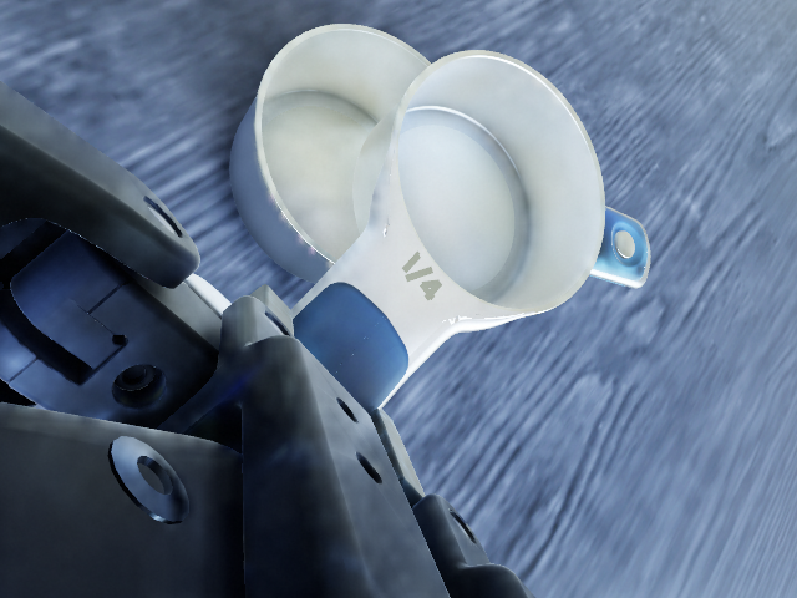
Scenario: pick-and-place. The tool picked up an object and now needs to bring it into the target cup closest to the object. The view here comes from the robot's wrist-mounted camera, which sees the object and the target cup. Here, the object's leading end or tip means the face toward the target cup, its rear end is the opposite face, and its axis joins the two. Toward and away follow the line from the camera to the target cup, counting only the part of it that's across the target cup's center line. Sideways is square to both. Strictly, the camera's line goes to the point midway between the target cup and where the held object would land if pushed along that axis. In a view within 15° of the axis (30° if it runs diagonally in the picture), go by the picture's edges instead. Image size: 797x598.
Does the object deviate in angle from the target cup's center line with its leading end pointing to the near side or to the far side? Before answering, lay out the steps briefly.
If it were straight, the object would be seen about 42° from end-on
It's seen about 38° from end-on
Its rear end leans 42 - 38 = 4° to the near side, so its leading end points to the far side
So: Far side
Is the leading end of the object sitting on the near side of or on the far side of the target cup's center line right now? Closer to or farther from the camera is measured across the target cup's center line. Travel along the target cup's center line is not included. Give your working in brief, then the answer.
Leading end at (446, 209), target cup at (382, 151)
Gap along the axis ≈ 2.4 mm
Pushed straight in, it lands at (440, 211)
Its miss has a component of 23.5 px to the far side
Scale that way ≈ 3.05 px/mm
Offset = 23.5 / 3.05 = 7.7 mm
So: Far side
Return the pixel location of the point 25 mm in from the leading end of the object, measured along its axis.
(510, 180)
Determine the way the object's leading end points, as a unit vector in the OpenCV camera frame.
[-0.51, 0.14, 0.85]
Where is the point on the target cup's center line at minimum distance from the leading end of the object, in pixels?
(387, 147)
